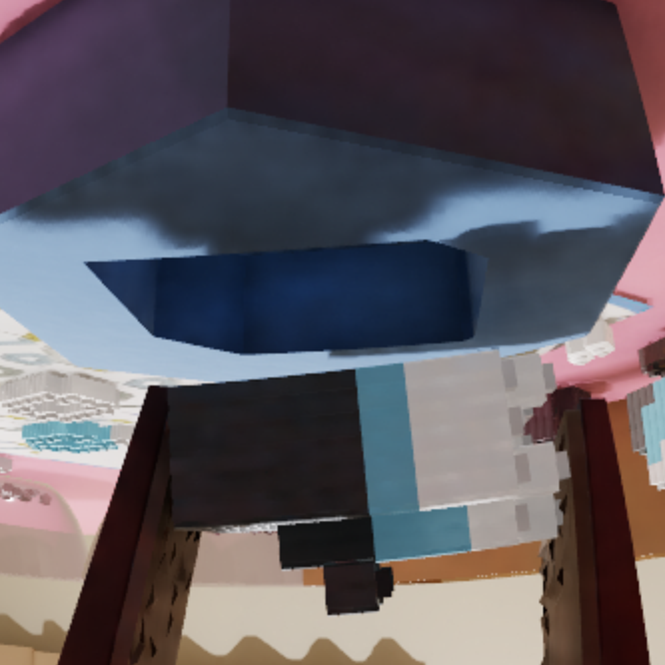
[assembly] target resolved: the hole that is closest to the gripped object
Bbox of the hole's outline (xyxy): [84, 241, 486, 354]
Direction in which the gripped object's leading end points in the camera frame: [-0.07, -0.89, 0.45]
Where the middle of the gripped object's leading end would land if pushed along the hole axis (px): [367, 323]
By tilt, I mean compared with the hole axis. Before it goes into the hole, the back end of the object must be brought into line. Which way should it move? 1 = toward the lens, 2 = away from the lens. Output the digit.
1
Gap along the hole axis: 10.5 mm
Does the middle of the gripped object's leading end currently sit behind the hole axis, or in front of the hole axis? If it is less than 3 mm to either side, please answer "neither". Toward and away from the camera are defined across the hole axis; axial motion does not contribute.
Behind
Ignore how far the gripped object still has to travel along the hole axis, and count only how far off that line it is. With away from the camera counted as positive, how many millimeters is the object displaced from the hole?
7.1 mm
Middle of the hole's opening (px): [304, 309]
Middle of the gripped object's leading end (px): [370, 394]
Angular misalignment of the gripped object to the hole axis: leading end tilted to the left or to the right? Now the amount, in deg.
Left, 4°
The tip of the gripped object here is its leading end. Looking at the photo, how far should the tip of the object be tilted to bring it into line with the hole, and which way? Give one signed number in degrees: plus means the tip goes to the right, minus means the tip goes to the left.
4°
